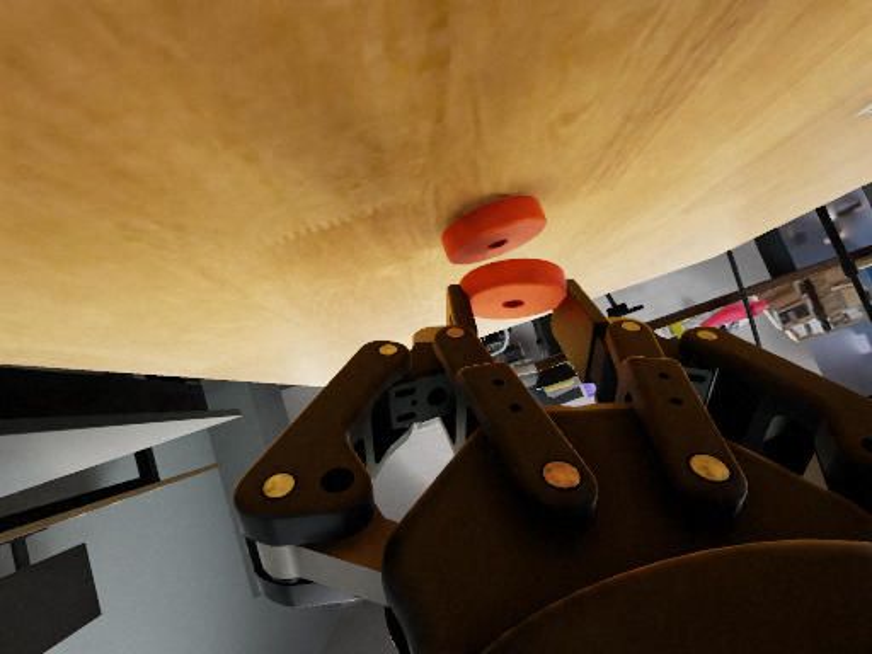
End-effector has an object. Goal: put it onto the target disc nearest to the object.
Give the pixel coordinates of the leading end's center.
(510, 279)

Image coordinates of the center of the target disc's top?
(497, 244)

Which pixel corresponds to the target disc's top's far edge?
(502, 255)

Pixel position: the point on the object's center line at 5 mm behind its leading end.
(512, 292)

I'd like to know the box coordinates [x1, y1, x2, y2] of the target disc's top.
[449, 219, 547, 266]

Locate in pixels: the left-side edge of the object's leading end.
(460, 287)

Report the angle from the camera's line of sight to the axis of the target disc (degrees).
75.7 deg

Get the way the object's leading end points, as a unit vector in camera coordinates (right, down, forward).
[-0.05, -0.96, 0.29]

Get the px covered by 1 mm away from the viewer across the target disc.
0.7

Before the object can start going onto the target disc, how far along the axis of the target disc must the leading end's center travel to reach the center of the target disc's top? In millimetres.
13 mm

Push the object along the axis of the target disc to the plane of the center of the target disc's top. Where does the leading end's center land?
(498, 245)

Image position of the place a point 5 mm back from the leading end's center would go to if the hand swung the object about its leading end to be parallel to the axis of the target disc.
(515, 292)

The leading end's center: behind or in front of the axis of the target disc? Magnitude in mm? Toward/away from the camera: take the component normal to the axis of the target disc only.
Hard to tell from this view: somewhere between 3 mm in front and 8 mm behind. I'd look again from closer, or from another side.

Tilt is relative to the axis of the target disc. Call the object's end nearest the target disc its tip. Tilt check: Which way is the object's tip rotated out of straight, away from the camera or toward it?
The tip is rotated 12.9° away from the camera.

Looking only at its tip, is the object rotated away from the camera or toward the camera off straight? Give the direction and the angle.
Away from the camera, 12.9°

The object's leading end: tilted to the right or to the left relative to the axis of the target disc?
right

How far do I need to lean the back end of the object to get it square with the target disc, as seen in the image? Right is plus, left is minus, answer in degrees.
13.4°
